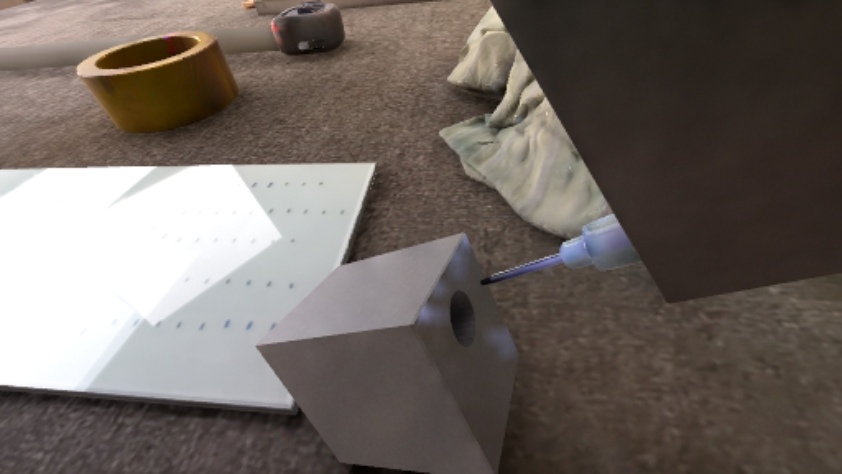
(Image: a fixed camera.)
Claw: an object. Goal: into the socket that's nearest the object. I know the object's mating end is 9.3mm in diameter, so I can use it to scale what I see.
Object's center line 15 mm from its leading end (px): [544, 263]

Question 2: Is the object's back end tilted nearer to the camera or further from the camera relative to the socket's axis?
Nearer

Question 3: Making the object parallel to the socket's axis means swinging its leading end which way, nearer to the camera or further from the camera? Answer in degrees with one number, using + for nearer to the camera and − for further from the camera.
+8
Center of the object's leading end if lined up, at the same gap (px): [486, 315]

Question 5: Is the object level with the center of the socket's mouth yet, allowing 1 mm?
No

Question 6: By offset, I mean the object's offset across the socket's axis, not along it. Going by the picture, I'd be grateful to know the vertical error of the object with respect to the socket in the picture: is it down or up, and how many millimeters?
Up, 6.9 mm

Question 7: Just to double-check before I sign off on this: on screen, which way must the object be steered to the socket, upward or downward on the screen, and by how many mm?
Downward, 6.9 mm
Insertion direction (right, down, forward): [-0.83, 0.23, 0.50]
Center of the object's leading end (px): [480, 283]
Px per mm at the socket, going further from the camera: 2.0

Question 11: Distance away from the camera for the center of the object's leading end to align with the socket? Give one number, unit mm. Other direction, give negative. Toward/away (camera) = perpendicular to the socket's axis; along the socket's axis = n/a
-0.2
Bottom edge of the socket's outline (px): [468, 346]
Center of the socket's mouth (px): [463, 318]

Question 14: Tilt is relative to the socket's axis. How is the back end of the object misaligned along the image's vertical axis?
Tilted up
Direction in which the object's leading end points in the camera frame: [-0.73, 0.34, 0.59]
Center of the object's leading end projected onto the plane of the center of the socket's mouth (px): [458, 287]
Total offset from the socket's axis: 6.9 mm
